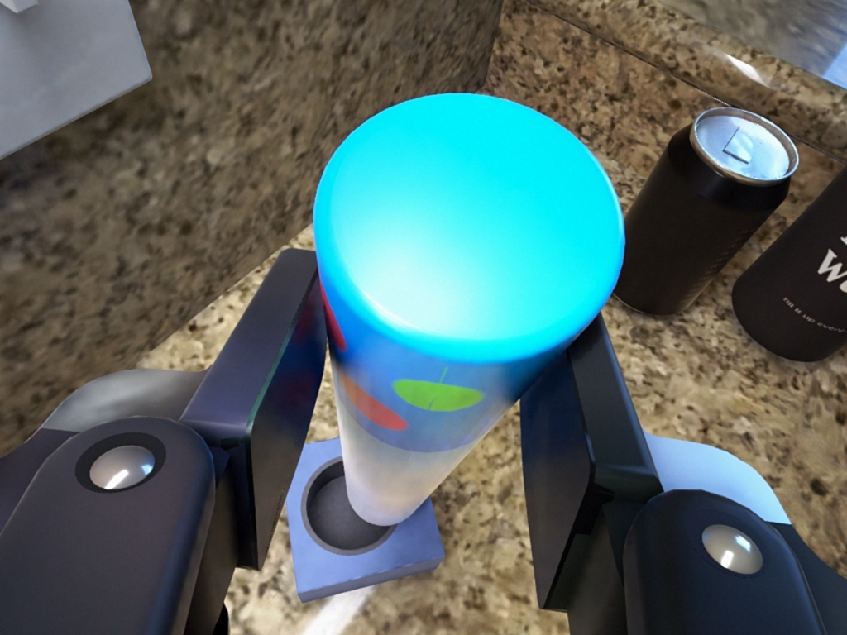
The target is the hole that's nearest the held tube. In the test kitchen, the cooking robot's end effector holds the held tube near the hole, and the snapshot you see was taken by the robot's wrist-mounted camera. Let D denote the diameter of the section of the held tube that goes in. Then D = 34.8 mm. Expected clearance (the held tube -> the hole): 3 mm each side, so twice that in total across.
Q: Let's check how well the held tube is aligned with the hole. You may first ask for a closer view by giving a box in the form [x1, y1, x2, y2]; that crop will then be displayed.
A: [240, 270, 570, 600]
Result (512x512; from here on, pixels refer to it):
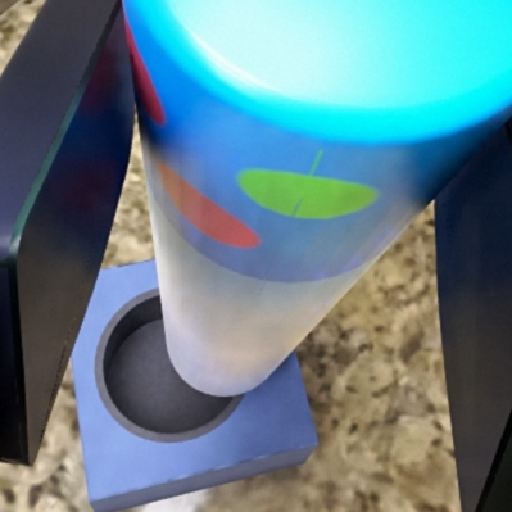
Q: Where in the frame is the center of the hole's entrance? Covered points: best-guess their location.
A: (174, 360)
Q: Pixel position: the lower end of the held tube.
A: (225, 334)
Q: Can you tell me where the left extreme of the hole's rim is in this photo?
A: (103, 354)
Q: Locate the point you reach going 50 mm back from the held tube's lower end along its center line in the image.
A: (231, 306)
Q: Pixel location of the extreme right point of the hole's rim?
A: (243, 366)
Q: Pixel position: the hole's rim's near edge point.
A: (164, 434)
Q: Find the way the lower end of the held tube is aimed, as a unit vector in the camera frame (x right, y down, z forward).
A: [-0.09, 0.40, 0.91]
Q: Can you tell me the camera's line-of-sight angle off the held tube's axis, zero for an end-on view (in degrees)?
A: 7 degrees
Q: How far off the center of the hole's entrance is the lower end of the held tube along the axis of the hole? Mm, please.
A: Can't tell exactly when looking along the axis: probably 0 to 16 mm. A side view would help.
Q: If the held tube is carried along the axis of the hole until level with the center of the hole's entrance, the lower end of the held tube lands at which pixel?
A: (224, 339)
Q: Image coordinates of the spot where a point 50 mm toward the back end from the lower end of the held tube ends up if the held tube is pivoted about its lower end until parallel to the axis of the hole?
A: (236, 274)
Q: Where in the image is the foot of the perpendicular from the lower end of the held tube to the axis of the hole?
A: (174, 355)
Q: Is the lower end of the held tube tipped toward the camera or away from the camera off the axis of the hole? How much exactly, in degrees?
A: away, 9 degrees
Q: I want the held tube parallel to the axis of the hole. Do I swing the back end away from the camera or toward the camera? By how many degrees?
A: away, 9 degrees
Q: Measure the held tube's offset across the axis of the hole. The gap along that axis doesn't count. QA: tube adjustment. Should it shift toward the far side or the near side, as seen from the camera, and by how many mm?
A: Near side, 7.3 mm
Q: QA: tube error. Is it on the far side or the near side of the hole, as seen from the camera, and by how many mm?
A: Far side, 7.3 mm
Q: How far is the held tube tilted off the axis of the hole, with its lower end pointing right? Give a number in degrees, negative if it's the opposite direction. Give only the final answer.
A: 1
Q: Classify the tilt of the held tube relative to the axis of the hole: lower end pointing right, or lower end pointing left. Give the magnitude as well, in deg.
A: right, 1 degree
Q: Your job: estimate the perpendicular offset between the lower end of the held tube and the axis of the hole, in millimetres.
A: 15.9 mm
